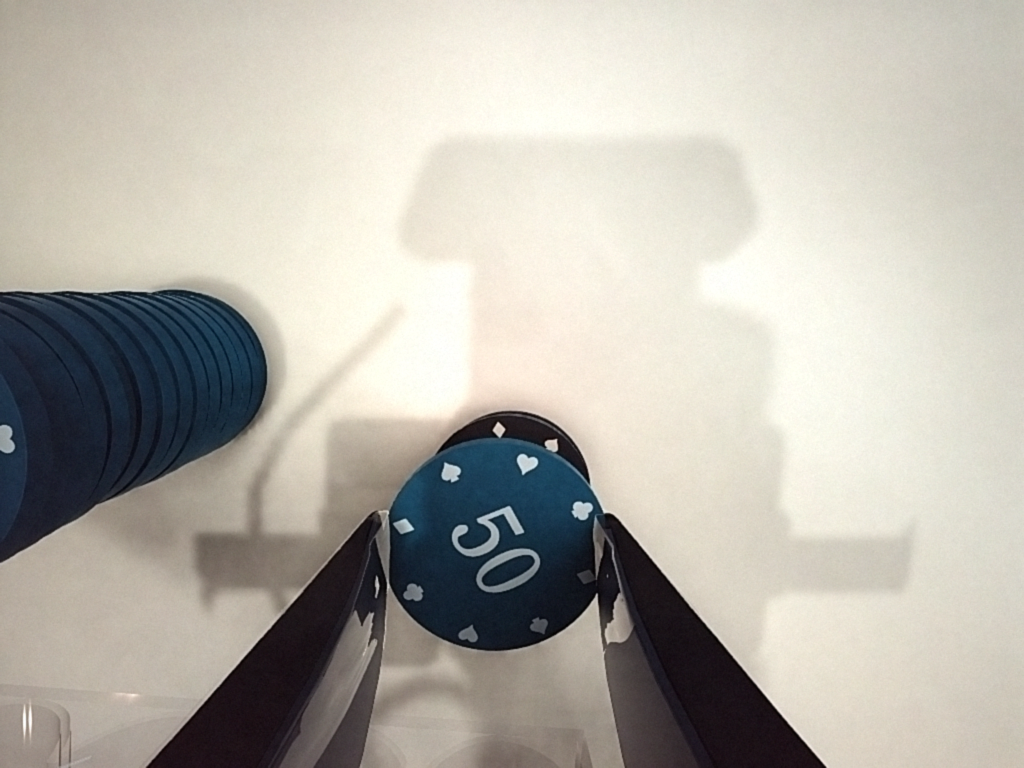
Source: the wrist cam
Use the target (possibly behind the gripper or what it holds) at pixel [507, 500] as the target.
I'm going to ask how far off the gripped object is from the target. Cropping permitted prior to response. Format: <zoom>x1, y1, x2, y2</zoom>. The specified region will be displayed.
<zoom>280, 350, 650, 720</zoom>
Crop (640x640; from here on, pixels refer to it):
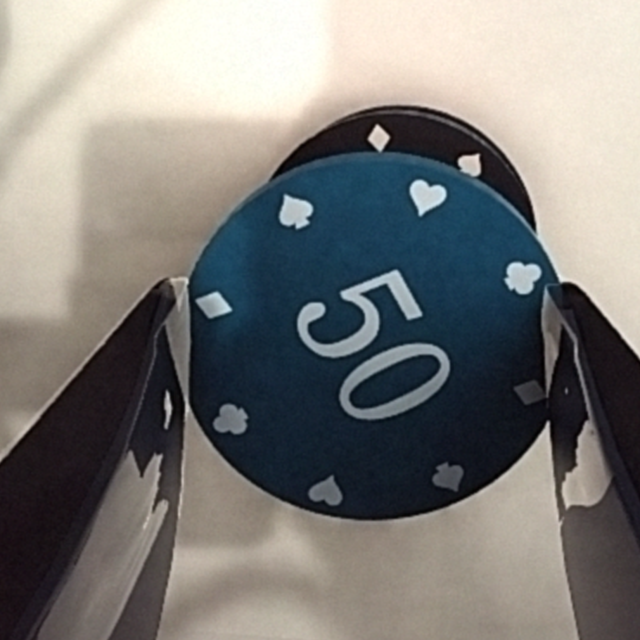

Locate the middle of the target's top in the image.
(392, 260)

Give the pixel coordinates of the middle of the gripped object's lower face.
(375, 332)

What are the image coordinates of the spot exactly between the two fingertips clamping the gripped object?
(374, 328)

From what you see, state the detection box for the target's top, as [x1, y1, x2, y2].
[245, 115, 539, 400]

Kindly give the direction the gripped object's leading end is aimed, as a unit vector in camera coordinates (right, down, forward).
[-0.02, -0.17, 0.98]

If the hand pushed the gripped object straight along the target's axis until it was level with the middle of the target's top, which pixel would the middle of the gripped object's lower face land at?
(380, 261)

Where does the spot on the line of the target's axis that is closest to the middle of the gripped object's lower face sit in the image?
(391, 331)

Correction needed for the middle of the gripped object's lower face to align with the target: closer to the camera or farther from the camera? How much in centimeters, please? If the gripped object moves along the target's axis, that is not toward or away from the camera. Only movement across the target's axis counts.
Closer, 0.02 cm

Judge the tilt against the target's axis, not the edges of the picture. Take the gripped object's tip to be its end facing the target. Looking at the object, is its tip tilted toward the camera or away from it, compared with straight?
toward

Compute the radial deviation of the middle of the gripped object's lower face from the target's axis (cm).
0.17 cm
